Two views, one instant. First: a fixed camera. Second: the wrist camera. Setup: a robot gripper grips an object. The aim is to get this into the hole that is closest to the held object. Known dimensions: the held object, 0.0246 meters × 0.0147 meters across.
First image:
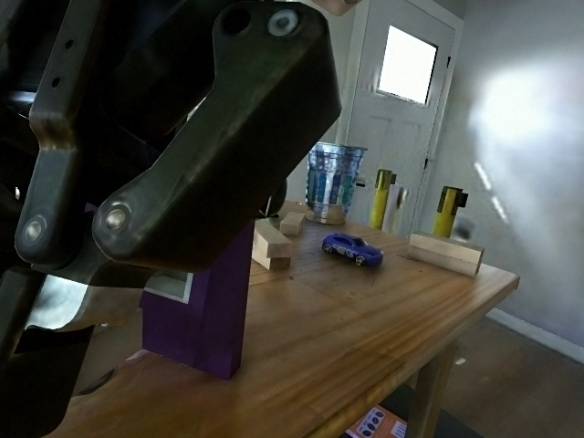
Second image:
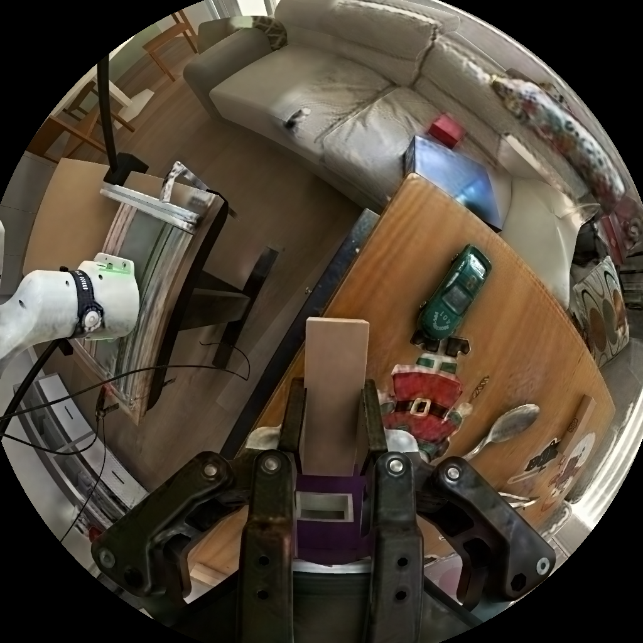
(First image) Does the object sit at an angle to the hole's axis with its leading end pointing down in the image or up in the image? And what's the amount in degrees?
up, 9.4°
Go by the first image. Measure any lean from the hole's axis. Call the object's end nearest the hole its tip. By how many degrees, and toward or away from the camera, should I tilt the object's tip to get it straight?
5.1 degrees, away from the camera.
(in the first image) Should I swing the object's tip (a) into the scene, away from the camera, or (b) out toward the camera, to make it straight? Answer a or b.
a
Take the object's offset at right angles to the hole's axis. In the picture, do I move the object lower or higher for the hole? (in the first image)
Move it higher in the picture.
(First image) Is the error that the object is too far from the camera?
Yes
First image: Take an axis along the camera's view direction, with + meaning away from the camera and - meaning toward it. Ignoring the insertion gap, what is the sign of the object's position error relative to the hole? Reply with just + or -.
+
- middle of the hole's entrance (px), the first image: (159, 271)
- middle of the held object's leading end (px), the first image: (114, 319)
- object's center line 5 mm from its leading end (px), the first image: (101, 325)
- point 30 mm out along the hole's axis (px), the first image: (91, 284)
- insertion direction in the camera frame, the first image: [0.29, 0.03, 0.96]
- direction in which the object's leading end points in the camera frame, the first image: [0.33, -0.16, 0.93]
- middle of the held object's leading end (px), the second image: (327, 467)
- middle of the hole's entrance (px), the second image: (323, 506)
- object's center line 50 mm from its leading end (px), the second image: (333, 377)
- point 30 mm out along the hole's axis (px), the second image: (326, 475)
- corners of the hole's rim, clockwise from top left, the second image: (300, 493), (347, 495), (348, 519), (297, 517)
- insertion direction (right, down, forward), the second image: [-0.03, 0.96, 0.28]
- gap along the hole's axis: 18.0 mm
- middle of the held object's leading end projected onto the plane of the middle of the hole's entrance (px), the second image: (325, 485)
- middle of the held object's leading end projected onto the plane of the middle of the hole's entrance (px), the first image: (152, 306)
